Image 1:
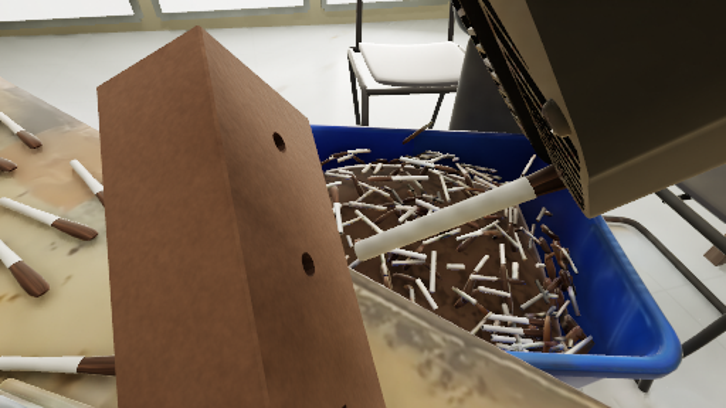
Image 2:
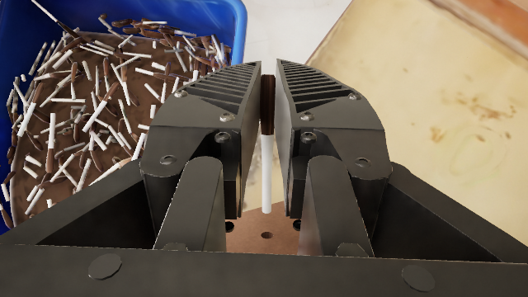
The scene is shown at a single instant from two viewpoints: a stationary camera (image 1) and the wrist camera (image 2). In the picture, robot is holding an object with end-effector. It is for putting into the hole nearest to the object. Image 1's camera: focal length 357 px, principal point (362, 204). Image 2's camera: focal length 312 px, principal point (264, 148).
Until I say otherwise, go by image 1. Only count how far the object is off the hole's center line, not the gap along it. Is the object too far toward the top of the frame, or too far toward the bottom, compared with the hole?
Too far toward the bottom
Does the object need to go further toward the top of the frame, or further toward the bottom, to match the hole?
Further toward the top
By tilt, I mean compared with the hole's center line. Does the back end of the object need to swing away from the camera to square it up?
Yes
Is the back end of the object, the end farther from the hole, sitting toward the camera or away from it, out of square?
Toward the camera
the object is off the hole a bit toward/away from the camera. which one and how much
away, 2 mm
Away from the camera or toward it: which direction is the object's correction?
Toward the camera.
